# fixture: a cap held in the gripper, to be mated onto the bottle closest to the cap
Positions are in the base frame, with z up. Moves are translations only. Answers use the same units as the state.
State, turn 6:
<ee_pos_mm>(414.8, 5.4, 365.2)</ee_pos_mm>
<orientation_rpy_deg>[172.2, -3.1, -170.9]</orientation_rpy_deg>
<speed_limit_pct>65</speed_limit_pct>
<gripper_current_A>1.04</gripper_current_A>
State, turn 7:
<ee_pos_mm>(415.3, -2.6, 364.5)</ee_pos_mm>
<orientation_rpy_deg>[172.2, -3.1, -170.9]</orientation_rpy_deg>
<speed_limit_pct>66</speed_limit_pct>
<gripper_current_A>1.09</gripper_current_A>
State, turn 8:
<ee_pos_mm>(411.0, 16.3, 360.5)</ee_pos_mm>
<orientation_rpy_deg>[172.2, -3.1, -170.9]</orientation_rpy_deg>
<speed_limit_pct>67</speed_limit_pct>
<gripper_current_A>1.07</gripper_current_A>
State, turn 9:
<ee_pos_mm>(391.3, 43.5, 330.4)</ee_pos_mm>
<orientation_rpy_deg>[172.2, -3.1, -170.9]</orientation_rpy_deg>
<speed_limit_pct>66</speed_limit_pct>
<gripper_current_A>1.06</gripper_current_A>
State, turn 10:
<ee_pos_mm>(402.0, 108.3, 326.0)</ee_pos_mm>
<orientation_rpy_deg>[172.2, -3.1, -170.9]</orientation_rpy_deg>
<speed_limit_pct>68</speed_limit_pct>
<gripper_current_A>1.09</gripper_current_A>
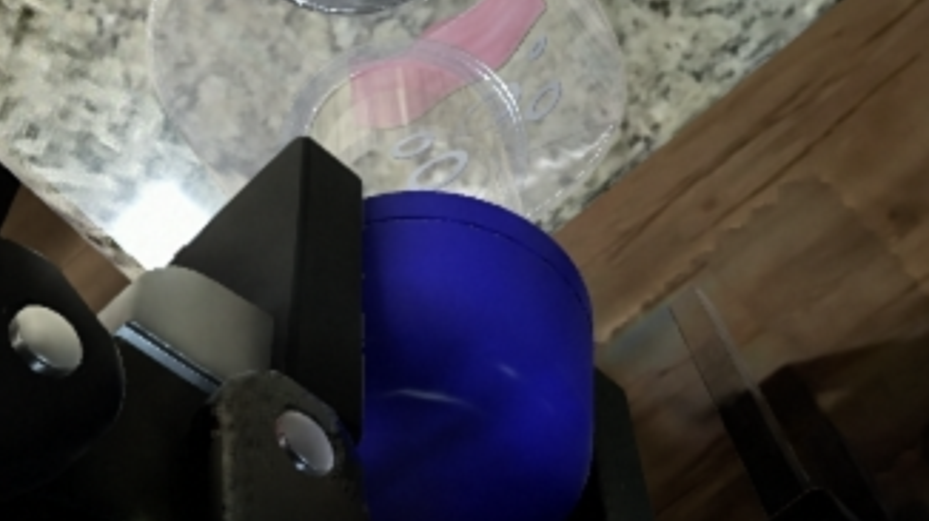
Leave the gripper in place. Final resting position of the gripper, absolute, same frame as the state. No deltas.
(402.0, 108.3, 326.0)
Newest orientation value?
[172.2, -3.1, -170.9]
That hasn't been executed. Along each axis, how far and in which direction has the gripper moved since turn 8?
(-9.0, 92.0, -34.5)
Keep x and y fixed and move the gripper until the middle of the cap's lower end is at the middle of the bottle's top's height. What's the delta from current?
(0.0, 0.0, -28.9)
